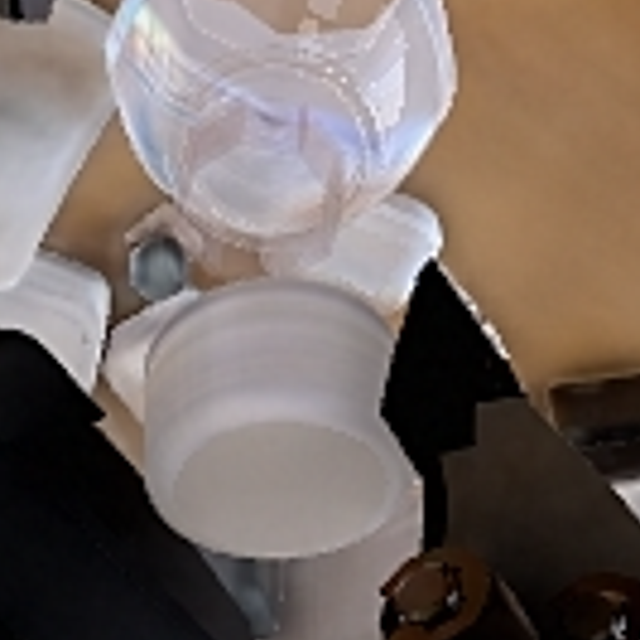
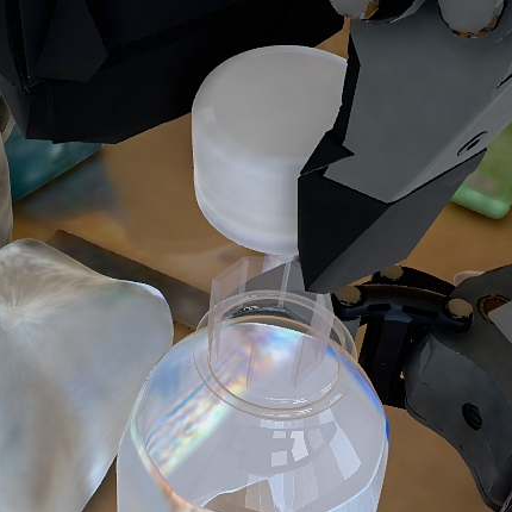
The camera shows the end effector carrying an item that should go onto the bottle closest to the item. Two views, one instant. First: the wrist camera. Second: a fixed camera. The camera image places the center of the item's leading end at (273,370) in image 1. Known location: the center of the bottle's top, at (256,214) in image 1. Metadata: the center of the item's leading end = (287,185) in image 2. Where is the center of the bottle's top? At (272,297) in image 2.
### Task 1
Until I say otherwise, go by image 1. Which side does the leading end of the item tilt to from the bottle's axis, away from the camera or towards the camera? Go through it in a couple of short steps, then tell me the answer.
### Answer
If it were straight, the item would be seen about 39° from end-on
It's seen about 47° from end-on
Its tail end leans 47 - 39 = 8° away from the camera, so its leading end points towards the camera
So: towards

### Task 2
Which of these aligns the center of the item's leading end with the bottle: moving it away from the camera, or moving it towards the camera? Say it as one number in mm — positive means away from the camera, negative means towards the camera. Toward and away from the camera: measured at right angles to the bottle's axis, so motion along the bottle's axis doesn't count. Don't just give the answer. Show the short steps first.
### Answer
Image 1: leading end at (273,370), bottle at (256,214)
Image 2: leading end at (287,185), bottle at (272,297)
Let g be the gap along the axis, d the offset away from image 1's camera, and s the offset to the right in image 1
s ≈ 3.9 mm
In image 1 it looks 17.6 mm out along the axis: 0.52 g + 0.85 d - 0.02 s = 17.6
In image 2 it looks 18.3 mm out along the axis: 0.7 g - 0.22 d - 0.68 s = 18.3
Solving: g = 30.6 mm, d = 2.1 mm
So: -2.1

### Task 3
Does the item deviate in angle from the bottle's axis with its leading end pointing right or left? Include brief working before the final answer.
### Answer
Leading end at (273,370)
10 mm back along its center line: (277,437)
If it were straight, that would be at (268,428)
The difference has a component of 9.6 px right
At about 9.11 px/mm, that's 9.6 / 9.11 = 1.1 mm
Its tail end leans asin(1.1 / 10) = 6° that way, so its leading end points left
So: left

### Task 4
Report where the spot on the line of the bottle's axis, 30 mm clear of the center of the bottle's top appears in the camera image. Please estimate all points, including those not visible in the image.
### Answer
(241,350)

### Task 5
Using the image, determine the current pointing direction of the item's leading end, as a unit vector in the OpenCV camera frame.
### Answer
[-0.05, -0.71, 0.70]

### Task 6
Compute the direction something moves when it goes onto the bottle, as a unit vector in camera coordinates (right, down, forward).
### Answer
[0.05, -0.61, 0.79]

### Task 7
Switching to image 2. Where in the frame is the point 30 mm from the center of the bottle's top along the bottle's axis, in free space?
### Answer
(294,173)

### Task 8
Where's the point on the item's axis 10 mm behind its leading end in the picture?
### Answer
(288,140)

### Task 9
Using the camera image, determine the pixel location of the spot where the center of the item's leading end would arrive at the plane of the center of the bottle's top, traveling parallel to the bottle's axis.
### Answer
(265,313)

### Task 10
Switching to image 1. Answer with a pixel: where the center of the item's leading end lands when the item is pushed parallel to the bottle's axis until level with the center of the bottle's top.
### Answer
(283,230)
